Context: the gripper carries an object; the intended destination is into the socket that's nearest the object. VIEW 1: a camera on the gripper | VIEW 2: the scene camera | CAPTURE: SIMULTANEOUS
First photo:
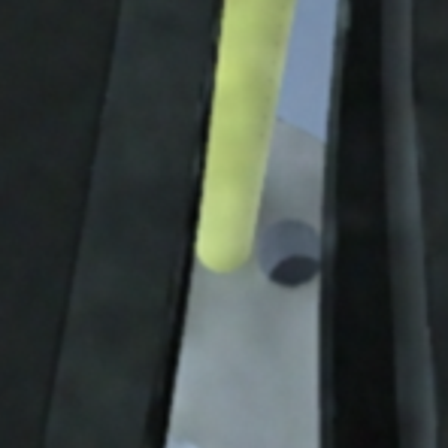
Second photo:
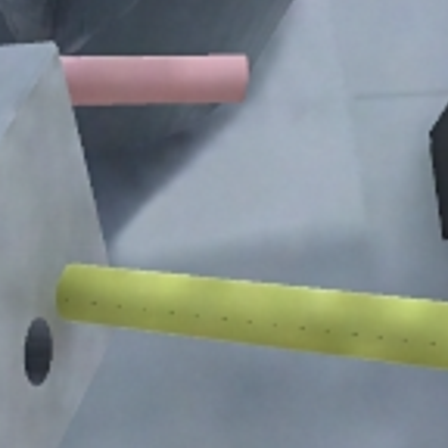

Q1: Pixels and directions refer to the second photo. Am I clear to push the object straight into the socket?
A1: Not yet. Swing the object's tail end 5 deg up in the image and 5 deg farther from the camera, pivoting on its leading end. Move the object 6.3 mm down in the image and 3.0 mm closer to the camera. Then slide it straight in.
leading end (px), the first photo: (223, 244)
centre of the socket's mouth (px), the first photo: (290, 252)
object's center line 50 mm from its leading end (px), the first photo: (237, 133)
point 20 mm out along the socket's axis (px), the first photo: (278, 205)
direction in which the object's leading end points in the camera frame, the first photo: [0.03, 0.34, 0.94]
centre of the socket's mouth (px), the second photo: (38, 352)
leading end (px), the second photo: (69, 292)
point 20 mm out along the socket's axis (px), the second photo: (223, 359)
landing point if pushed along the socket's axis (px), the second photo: (52, 292)
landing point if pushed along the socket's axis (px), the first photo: (224, 248)
